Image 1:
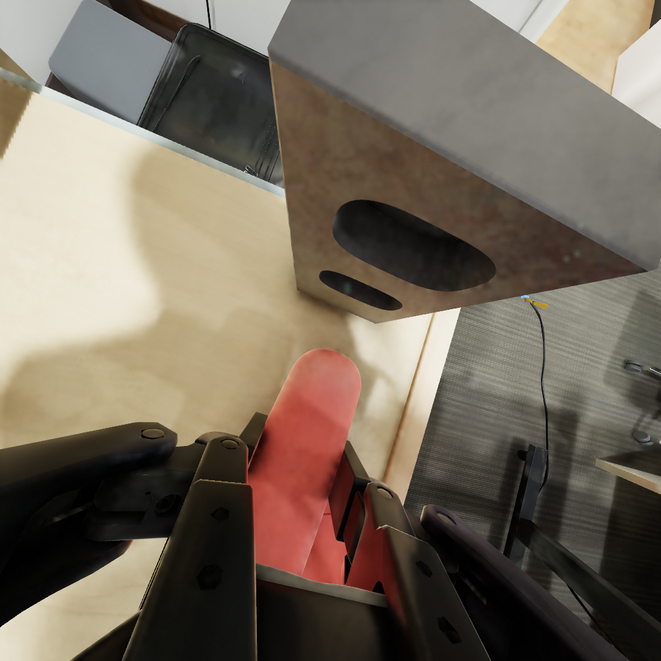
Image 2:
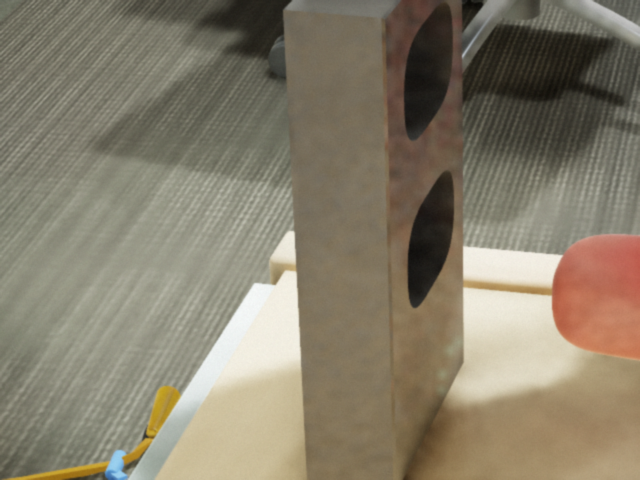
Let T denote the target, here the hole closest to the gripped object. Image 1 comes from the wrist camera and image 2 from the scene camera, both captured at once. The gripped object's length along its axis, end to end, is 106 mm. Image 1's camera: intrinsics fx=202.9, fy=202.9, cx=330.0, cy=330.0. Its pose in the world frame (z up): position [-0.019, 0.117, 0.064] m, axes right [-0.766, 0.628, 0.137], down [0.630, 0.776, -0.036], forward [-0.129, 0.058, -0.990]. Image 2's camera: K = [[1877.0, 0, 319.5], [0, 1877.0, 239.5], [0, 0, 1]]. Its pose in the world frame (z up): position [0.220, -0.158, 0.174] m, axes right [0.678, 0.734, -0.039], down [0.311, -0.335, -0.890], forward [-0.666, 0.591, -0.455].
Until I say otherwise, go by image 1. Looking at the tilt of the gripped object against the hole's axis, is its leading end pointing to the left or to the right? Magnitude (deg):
0°

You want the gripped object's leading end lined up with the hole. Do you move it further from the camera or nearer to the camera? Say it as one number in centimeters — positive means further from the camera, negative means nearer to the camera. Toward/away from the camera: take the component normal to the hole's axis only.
-1.03

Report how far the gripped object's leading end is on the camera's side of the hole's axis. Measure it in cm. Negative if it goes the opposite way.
-1.03
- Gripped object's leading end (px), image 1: (337, 351)
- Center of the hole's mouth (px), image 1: (359, 292)
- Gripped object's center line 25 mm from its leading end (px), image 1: (318, 400)
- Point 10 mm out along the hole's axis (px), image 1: (351, 312)
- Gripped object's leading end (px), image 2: (554, 286)
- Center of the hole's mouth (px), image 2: (431, 238)
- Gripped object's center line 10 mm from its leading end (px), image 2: (597, 291)
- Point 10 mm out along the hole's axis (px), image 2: (473, 243)
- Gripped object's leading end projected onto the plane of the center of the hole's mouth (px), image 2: (434, 271)
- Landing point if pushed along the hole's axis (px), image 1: (358, 298)

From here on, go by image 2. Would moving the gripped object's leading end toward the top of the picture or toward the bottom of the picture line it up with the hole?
Up
